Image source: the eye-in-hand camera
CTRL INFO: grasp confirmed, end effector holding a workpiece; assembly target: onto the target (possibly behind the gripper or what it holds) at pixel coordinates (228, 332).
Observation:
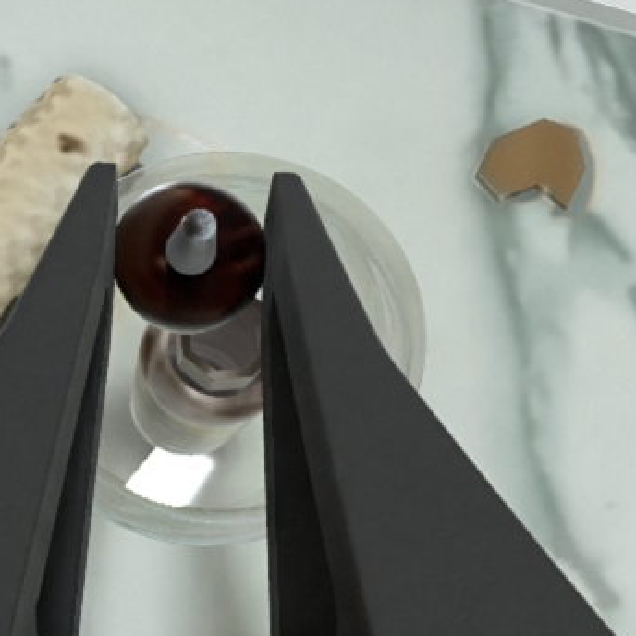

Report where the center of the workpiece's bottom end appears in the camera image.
[185, 265]
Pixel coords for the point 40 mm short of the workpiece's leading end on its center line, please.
[198, 227]
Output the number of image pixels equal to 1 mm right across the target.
6.5
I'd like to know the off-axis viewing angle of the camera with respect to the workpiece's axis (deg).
6 degrees
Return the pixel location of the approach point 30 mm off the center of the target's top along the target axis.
[255, 277]
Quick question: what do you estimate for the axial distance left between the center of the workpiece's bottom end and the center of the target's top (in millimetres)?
11.7 mm
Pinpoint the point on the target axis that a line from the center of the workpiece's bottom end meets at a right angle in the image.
[238, 313]
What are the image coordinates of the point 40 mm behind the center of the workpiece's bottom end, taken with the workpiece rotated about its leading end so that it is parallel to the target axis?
[212, 151]
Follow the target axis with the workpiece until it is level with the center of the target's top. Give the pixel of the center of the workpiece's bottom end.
[180, 287]
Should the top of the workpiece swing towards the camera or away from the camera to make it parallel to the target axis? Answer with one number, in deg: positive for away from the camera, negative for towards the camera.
12
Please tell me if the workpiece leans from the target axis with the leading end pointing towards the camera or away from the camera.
Away
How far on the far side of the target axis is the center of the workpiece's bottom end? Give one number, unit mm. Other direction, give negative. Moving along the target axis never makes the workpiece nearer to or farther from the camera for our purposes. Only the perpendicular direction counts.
4.5
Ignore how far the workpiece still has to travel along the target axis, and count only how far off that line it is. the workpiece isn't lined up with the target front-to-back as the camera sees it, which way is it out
back, away from the camera
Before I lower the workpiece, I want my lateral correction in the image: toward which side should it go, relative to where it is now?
The right.
